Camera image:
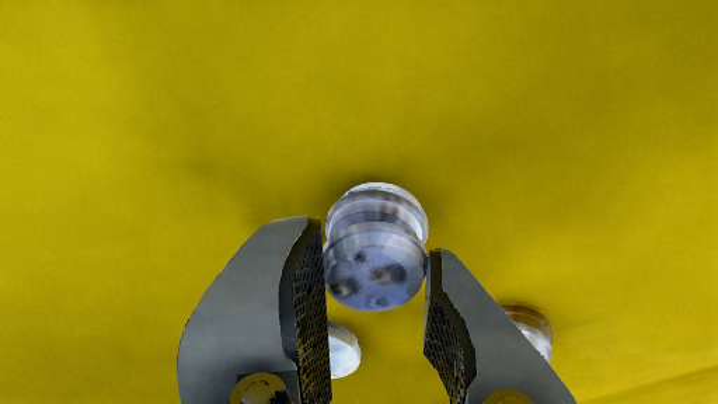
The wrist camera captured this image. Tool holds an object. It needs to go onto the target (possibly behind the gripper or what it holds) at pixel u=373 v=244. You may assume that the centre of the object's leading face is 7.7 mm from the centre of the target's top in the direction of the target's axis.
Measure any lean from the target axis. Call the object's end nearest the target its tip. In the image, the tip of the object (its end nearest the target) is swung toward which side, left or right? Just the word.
left

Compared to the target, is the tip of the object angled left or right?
Left.

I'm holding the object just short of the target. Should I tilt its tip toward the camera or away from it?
Toward the camera.

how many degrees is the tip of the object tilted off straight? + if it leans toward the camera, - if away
-2°

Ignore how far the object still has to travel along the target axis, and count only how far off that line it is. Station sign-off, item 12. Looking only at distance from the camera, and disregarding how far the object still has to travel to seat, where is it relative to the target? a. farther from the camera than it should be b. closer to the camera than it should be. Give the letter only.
b
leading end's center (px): (372, 259)
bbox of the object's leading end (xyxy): [318, 219, 426, 295]
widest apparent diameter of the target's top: 92 px
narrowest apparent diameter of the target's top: 63 px
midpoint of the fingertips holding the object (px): (373, 257)
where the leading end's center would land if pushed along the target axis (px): (376, 236)
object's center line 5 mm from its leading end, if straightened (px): (370, 275)
